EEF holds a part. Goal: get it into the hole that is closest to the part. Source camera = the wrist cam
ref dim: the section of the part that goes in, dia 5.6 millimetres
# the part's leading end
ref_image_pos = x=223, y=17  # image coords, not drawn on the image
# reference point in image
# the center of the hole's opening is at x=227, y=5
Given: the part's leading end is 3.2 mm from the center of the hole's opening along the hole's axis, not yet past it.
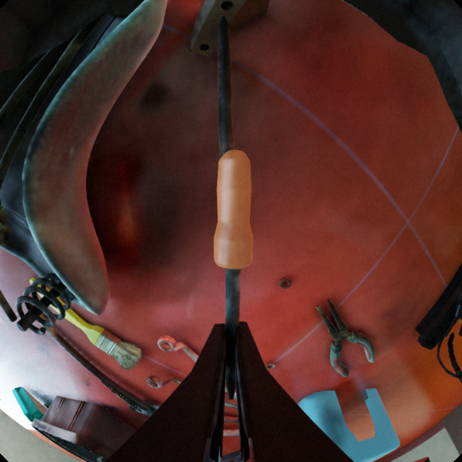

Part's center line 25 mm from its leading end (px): x=223, y=50
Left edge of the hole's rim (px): x=220, y=6
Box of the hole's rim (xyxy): [220, 1, 233, 10]
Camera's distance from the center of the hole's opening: 12.7 cm
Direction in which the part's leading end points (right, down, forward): [-0.01, -0.99, -0.11]
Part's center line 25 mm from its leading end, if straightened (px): x=223, y=45
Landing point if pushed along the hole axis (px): x=223, y=14

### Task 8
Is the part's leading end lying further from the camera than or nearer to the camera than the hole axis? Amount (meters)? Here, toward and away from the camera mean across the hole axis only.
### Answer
0.006 m further

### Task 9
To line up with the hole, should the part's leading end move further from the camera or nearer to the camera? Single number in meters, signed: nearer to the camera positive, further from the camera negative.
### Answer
0.006

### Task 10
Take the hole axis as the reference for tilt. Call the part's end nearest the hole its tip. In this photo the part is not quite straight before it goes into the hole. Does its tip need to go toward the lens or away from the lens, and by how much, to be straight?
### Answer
Away from the lens, 8°

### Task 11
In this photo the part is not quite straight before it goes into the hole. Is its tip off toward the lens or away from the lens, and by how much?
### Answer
Toward the lens, 8°
